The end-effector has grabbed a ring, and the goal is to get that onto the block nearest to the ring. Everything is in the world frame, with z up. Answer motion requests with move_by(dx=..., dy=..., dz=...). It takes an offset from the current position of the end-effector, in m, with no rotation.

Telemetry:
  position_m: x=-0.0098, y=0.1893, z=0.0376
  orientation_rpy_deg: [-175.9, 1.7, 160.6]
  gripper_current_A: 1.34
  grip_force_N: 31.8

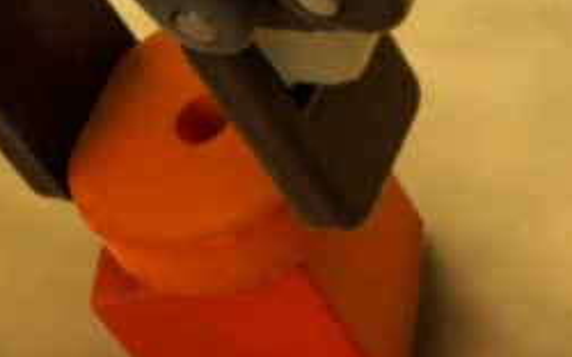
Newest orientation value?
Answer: [-175.9, 1.7, 160.6]
